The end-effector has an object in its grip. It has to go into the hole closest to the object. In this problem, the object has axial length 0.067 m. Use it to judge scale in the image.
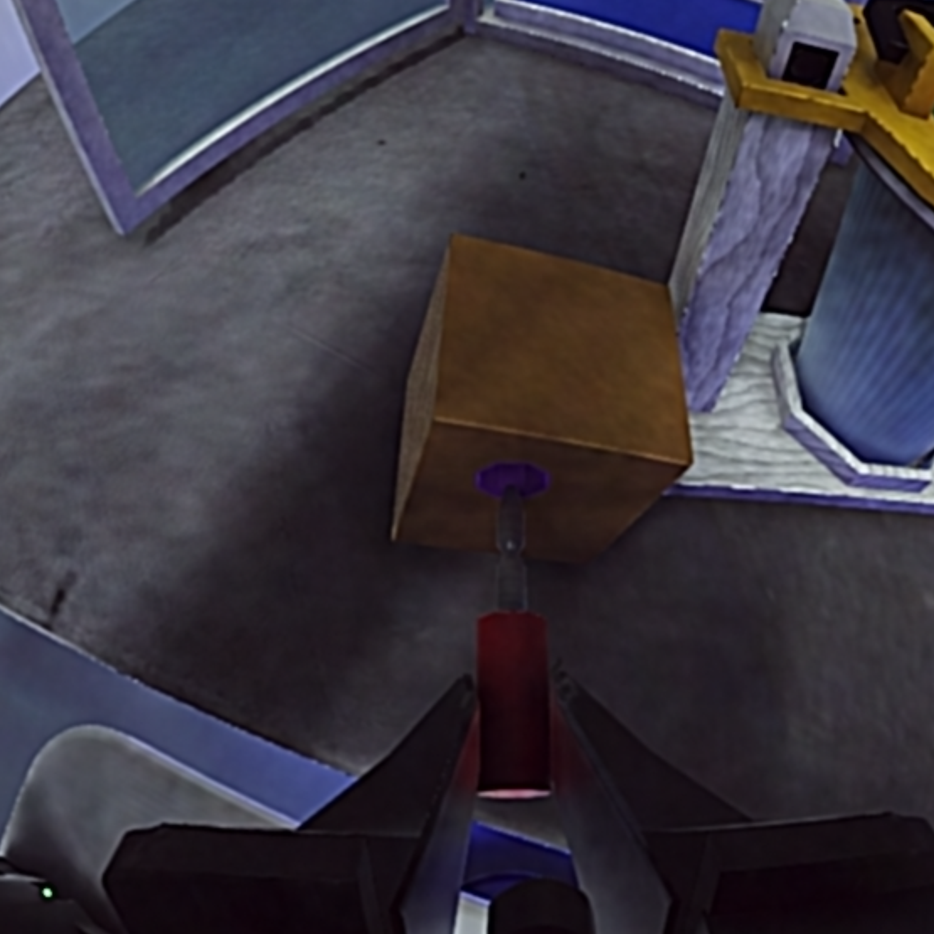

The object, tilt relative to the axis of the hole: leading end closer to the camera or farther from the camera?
Farther
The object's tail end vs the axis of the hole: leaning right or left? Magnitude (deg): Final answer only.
Right, 1°
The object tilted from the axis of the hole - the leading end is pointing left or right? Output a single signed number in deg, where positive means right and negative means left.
-1
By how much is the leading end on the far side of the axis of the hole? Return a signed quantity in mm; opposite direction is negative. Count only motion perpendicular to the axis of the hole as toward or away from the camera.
-1.8
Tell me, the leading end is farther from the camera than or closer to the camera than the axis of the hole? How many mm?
Closer, 1.8 mm
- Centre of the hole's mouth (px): x=512, y=481
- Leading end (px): x=510, y=486
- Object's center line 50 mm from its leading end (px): x=512, y=707
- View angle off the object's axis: 59°
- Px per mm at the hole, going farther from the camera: 2.1
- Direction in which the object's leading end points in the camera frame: [-0.03, -0.92, 0.39]
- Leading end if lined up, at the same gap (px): x=512, y=490
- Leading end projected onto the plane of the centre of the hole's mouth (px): x=510, y=477
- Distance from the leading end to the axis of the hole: 1.8 mm
